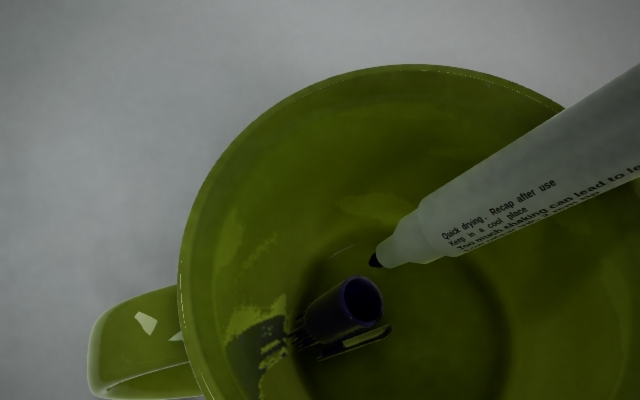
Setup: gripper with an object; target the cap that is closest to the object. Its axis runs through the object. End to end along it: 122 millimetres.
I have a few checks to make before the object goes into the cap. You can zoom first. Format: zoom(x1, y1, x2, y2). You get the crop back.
zoom(290, 190, 480, 380)
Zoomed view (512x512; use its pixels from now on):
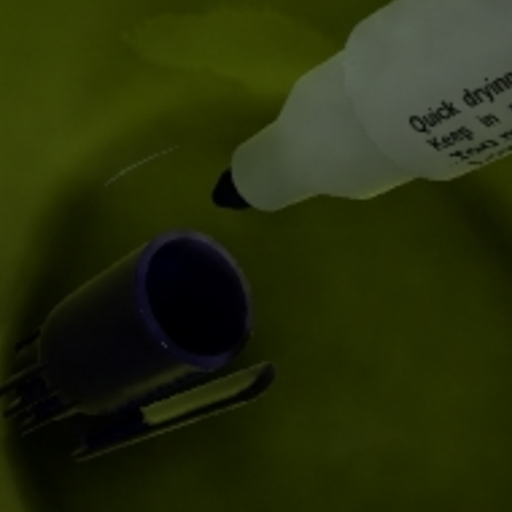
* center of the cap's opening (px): (197, 295)
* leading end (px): (216, 199)
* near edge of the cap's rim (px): (156, 321)
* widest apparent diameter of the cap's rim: 124 px
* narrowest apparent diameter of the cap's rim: 93 px
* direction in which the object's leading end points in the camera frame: [-0.49, 0.43, 0.76]
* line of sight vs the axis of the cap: 39.5°

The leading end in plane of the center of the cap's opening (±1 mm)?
no
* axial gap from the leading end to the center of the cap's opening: 11.1 mm
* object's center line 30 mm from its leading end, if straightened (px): (419, 65)
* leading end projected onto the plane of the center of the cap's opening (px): (159, 237)

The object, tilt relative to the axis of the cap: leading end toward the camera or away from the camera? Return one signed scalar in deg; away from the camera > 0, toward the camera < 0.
1.7

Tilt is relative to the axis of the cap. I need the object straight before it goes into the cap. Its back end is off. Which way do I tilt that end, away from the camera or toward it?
Away from the camera.

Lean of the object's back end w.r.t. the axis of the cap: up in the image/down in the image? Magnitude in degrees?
down, 3.5°

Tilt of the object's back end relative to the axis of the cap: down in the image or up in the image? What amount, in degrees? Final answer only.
down, 3.5°

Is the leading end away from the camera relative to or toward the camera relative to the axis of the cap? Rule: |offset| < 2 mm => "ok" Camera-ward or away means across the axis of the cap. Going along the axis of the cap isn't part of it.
ok
